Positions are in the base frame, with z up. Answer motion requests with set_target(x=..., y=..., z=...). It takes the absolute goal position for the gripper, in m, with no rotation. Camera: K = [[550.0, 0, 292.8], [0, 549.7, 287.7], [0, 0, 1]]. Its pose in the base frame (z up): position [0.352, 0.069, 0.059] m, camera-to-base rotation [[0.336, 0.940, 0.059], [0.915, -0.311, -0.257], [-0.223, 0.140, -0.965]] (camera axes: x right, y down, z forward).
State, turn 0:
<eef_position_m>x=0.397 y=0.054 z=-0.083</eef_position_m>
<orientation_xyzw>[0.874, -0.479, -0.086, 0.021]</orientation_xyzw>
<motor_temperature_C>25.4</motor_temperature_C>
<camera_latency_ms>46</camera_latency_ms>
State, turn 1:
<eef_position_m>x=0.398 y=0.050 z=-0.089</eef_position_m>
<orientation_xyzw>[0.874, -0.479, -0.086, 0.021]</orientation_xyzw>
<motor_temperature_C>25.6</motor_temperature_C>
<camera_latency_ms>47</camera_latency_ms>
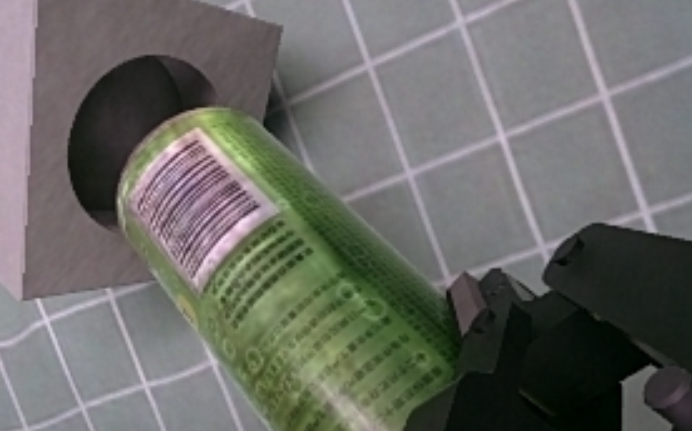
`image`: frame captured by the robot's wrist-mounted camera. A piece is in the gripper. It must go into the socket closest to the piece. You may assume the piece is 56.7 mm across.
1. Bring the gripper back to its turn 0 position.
set_target(x=0.397, y=0.054, z=-0.083)

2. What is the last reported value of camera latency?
47 ms

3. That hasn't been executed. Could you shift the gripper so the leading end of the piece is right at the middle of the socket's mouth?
set_target(x=0.387, y=0.044, z=-0.084)
